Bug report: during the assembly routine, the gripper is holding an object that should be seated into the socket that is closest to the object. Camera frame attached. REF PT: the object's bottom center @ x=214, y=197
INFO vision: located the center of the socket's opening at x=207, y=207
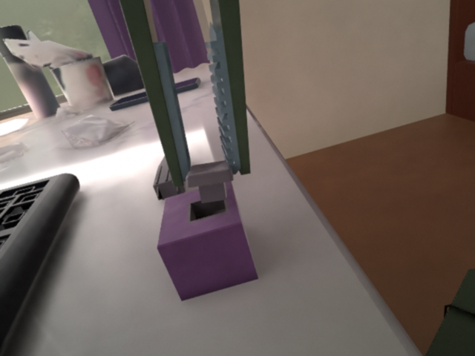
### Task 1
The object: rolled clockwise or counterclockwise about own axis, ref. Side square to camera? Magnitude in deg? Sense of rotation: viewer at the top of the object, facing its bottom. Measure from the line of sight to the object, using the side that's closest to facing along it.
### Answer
Clockwise, 6°
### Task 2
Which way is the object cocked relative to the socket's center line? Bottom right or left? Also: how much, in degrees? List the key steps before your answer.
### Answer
Bottom at x=214, y=197
10 mm back along its center line: x=209, y=170
If it were straight, that would be at x=206, y=173
The difference has a component of 3.9 px right
At about 2.85 px/mm, that's 3.9 / 2.85 = 1.4 mm
Its top leans asin(1.4 / 10) = 8° that way, so its bottom points left
So: Left, 8°
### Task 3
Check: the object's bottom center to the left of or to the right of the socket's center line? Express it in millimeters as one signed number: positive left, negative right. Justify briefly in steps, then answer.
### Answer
Bottom at x=214, y=197, socket at x=207, y=207
Gap along the axis ≈ 5.5 mm
Pushed straight in, it lands at x=218, y=209
Its miss has a component of 9.9 px right
Scale that way ≈ 2.67 px/mm
Offset = 9.9 / 2.67 = 3.7 mm
So: -3.7
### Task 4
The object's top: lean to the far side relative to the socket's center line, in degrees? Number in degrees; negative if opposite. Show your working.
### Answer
If it were straight, the object would be seen about 62° from end-on
It's seen about 71° from end-on
Its top leans 71 - 62 = 9° to the far side, so its bottom points to the near side
So: +9
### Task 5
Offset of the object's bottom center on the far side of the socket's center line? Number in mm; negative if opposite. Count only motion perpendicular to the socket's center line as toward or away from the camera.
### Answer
-4.8
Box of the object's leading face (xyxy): [201, 191, 226, 203]
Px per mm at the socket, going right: 2.6
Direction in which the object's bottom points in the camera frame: [0.15, 0.95, 0.27]
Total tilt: 12°
